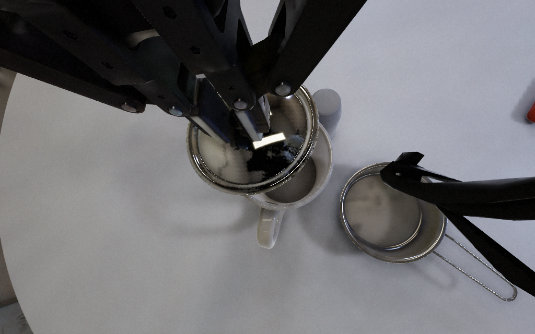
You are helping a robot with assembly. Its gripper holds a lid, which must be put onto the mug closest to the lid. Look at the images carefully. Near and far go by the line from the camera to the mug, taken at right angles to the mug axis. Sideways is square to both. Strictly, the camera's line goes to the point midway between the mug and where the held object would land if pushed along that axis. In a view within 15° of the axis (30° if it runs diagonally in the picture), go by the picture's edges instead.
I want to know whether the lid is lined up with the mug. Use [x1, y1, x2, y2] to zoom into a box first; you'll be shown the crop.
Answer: [140, 10, 430, 300]
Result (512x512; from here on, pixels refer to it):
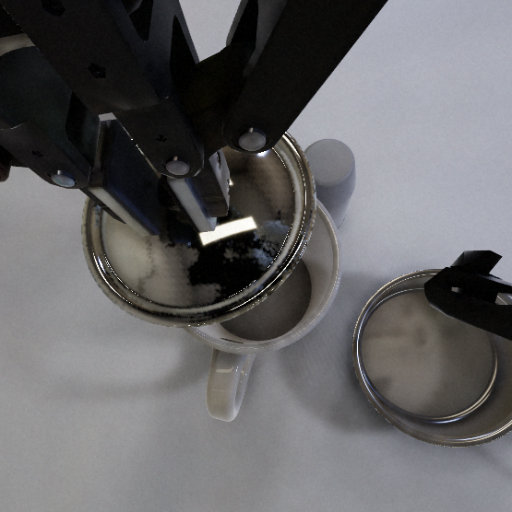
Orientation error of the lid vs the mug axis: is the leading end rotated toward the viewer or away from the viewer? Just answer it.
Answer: toward
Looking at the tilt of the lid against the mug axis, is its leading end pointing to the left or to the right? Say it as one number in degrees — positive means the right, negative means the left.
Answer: 1
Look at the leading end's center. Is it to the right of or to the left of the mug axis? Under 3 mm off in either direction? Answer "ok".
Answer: left
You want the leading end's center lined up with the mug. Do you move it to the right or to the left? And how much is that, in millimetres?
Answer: right, 9.0 mm
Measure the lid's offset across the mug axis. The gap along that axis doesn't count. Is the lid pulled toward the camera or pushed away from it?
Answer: pushed
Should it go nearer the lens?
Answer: Yes
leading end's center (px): (192, 208)
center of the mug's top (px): (245, 257)
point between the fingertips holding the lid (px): (182, 209)
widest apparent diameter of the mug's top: 188 px
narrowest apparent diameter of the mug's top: 181 px
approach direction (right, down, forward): [0.15, 0.17, 0.97]
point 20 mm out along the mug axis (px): (240, 245)
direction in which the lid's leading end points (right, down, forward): [0.22, 0.25, 0.94]
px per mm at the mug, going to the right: 2.3
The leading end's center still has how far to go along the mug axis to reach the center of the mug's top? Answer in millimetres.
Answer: Hard to tell when looking along the axis: roughly 11 to 27 mm. A side view would help.
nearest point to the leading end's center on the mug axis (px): (241, 249)
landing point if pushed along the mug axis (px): (200, 221)
